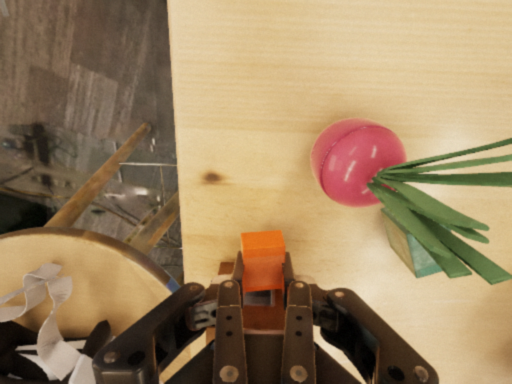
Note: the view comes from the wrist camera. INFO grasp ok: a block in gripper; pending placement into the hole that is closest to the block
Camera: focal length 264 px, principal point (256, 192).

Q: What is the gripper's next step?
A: Swing the block's rear end 3 degrees right and 6 degrees away from the camera, pivoting on its leading end. Twist it 7 degrees clockwise, as seen from its rear end. Shift the block 8.8 mm left and 4.5 mm toward the camera. Then slide it straight in.
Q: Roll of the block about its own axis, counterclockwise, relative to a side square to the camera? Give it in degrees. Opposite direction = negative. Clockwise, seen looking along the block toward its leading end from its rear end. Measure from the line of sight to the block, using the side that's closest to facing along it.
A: 8
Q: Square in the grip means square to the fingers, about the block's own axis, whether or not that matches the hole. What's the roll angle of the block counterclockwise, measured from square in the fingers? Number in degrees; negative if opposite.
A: 8
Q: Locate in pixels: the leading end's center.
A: (263, 280)
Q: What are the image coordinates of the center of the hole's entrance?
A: (250, 292)
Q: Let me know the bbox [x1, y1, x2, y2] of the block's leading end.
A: [242, 270, 285, 292]
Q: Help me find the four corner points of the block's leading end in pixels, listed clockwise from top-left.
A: (242, 273), (280, 270), (285, 289), (244, 292)
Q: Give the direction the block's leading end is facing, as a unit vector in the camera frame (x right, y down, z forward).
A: [0.01, 0.90, 0.45]
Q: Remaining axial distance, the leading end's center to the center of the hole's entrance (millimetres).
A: 7.1 mm
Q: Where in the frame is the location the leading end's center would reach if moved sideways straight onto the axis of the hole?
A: (250, 284)
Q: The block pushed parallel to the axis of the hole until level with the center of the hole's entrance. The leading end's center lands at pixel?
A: (262, 288)
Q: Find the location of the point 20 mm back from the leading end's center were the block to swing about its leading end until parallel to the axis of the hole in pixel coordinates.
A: (265, 257)
